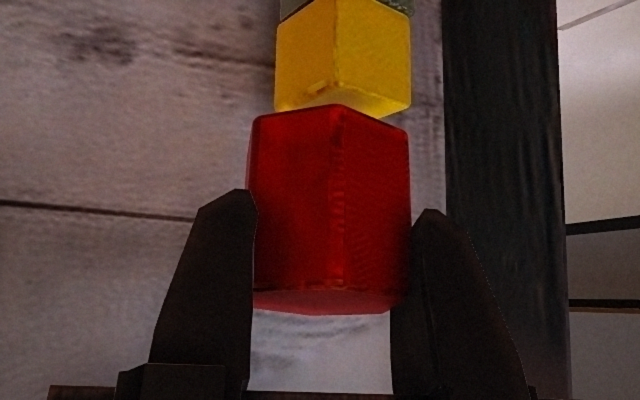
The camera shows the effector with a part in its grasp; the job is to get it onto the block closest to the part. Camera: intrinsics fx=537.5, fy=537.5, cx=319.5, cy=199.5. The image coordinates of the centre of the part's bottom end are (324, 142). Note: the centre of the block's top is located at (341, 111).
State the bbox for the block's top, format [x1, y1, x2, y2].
[273, 84, 411, 132]
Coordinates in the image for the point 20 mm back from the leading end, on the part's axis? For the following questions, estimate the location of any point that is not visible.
(323, 217)
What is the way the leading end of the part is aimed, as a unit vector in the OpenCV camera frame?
[0.02, -0.94, 0.34]
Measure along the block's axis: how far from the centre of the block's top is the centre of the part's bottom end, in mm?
15.0 mm
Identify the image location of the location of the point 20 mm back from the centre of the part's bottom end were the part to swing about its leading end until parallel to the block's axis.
(323, 220)
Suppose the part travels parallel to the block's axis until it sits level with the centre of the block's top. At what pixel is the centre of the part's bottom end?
(325, 87)
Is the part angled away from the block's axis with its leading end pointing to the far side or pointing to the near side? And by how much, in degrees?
9.2° to the far side
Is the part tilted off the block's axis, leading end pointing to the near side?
No
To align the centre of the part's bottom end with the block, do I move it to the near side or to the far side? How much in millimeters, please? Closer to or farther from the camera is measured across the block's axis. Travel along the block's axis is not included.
18.1 mm to the far side
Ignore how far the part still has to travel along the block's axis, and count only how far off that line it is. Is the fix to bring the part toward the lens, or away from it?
Away from the lens, 18.1 mm.
